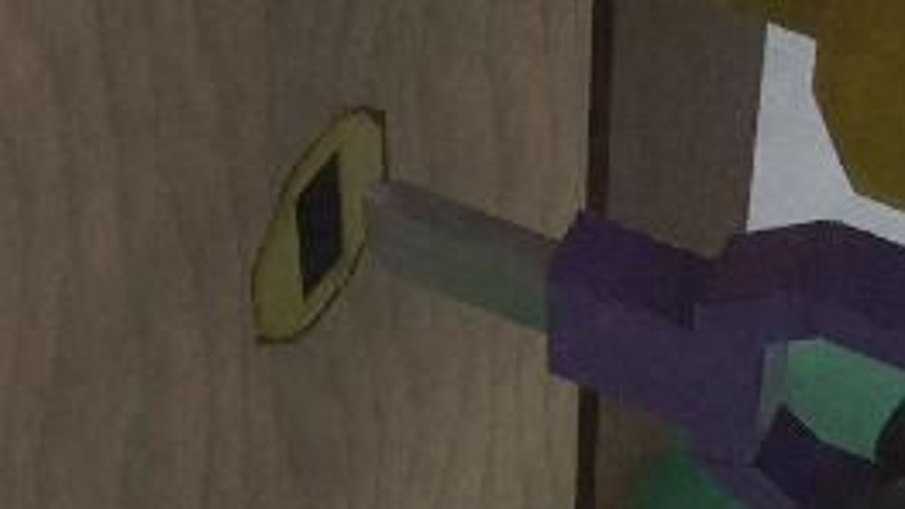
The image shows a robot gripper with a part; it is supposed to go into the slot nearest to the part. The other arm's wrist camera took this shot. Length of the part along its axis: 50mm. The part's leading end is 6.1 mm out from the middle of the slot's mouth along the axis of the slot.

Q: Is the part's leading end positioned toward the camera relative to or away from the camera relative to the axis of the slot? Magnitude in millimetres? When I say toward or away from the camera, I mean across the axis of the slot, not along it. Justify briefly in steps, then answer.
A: Leading end at [365, 215], slot at [319, 226]
Gap along the axis ≈ 6.1 mm
Pushed straight in, it lands at [293, 183]
Its miss has a component of 41.9 px toward the camera
Scale that way ≈ 5.15 px/mm
Offset = 41.9 / 5.15 = 8.1 mm
=> 8.1 mm toward

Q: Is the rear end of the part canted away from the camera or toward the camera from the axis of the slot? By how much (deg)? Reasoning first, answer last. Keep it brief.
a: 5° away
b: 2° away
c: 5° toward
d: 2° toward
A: If it were straight, the part would be seen about 69° from end-on
It's seen about 74° from end-on
Its rear end leans 74 - 69 = 5° away from the camera, so its leading end points toward the camera
=> a

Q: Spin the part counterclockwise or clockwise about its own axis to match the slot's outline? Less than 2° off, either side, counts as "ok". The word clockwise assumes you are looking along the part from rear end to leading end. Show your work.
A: Across its leading end, its midline runs from [357, 228] to [372, 202]
Matched to the slot, that would run from [357, 226] to [372, 204]
So it's rolled about 12° counterclockwise
=> clockwise

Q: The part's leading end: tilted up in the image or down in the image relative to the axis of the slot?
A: down
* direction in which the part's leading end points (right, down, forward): [-0.89, -0.35, 0.29]
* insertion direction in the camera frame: [-0.85, -0.38, 0.37]
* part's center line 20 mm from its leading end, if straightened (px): [615, 325]
